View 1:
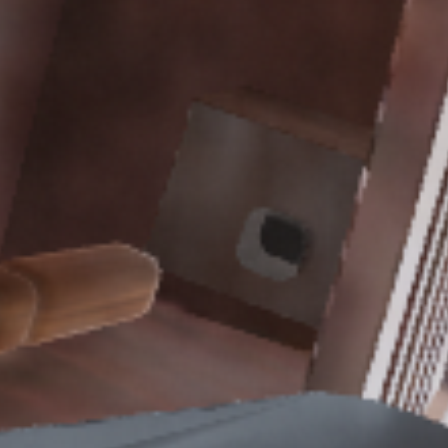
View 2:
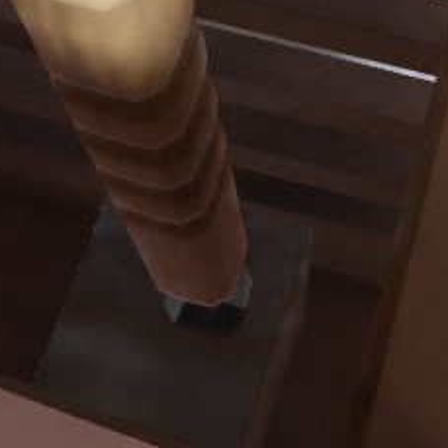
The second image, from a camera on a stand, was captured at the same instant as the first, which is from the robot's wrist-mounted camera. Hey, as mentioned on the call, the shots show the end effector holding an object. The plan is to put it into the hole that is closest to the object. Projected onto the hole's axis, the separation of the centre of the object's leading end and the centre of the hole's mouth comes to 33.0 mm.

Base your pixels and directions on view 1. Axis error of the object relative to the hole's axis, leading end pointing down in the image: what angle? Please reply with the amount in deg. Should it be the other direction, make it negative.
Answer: 3
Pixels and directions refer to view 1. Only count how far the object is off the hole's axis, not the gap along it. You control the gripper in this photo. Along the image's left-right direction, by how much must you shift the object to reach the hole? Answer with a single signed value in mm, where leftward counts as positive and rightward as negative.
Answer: -8.8 mm
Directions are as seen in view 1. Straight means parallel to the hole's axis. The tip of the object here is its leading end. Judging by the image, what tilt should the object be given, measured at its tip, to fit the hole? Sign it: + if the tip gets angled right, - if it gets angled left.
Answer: -8°
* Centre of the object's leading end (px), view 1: [128, 279]
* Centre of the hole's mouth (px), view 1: [272, 244]
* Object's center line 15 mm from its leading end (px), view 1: [67, 292]
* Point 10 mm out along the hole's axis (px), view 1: [255, 255]
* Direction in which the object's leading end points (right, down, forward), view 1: [0.38, -0.03, 0.93]
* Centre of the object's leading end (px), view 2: [199, 260]
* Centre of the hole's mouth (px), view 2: [208, 293]
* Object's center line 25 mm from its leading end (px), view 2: [172, 183]
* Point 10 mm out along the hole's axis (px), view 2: [207, 257]
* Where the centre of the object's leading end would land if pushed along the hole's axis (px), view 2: [205, 379]
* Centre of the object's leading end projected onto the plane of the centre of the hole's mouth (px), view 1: [200, 240]
